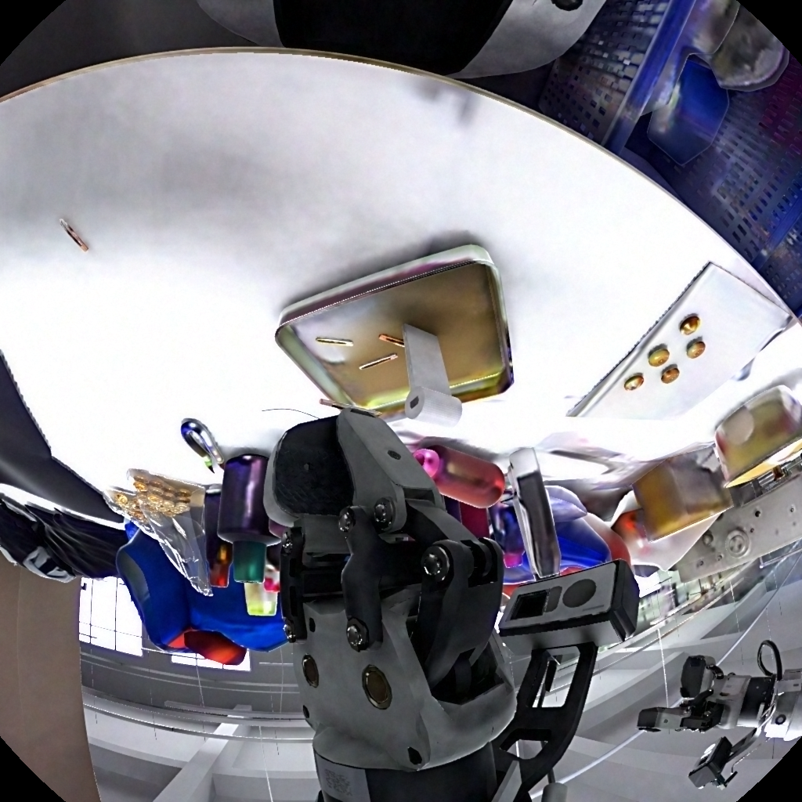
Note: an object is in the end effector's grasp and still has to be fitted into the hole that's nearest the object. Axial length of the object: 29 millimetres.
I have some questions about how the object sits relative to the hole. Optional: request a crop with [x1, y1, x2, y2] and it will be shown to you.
[290, 330, 460, 500]
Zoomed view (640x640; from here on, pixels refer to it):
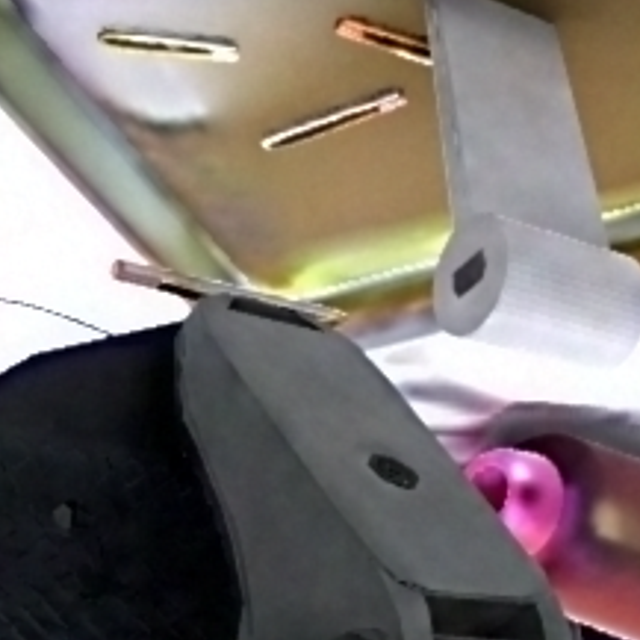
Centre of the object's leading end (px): (343, 323)
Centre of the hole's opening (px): (469, 274)
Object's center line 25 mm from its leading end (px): (147, 276)
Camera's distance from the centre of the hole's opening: 16.6 cm
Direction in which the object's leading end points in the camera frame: [0.77, 0.21, 0.61]
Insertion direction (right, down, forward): [0.83, 0.23, 0.51]
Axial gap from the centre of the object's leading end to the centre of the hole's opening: 18.5 mm
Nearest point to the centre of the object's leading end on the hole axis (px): (339, 238)
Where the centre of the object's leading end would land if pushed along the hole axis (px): (477, 355)
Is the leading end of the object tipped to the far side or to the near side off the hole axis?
Far side
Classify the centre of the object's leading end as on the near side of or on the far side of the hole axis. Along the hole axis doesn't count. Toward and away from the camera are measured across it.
Near side
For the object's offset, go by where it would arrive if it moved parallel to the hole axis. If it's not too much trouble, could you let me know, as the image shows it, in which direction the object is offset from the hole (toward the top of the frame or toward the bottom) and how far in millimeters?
Toward the bottom of the frame, 9.2 mm
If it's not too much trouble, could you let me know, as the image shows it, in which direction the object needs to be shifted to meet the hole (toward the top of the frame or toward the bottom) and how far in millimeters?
Toward the top of the frame, 9.2 mm
